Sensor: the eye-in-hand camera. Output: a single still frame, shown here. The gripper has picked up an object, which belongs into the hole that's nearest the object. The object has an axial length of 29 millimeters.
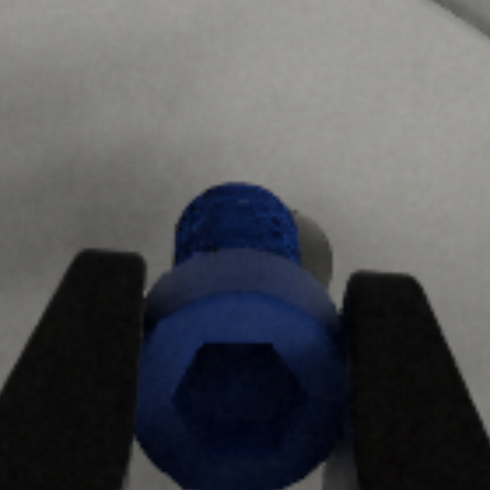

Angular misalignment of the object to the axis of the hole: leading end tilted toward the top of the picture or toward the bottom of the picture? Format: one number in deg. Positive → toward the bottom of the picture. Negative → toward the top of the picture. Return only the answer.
-2

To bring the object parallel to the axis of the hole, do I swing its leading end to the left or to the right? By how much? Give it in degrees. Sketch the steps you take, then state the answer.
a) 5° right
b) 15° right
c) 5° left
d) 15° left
Leading end at (236, 237)
20 mm back along its center line: (237, 345)
If it were straight, that would be at (324, 328)
The difference has a component of 84.1 px to the left
At about 15.93 px/mm, that's 84.1 / 15.93 = 5.3 mm
Its rear end leans asin(5.3 / 20) = 15° that way, so its leading end points to the right
=> d

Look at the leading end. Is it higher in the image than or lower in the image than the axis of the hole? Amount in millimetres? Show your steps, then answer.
Leading end at (236, 237), hole at (272, 270)
Gap along the axis ≈ 9.9 mm
Pushed straight in, it lands at (198, 199)
Its miss has a component of 77.9 px toward the top of the picture
Scale that way ≈ 13.34 px/mm
Offset = 77.9 / 13.34 = 5.8 mm
=> Higher, 5.8 mm
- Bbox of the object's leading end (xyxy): [174, 179, 297, 295]
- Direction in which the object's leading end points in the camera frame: [-0.07, -0.30, 0.95]
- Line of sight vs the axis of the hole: 24°
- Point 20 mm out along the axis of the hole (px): (358, 357)
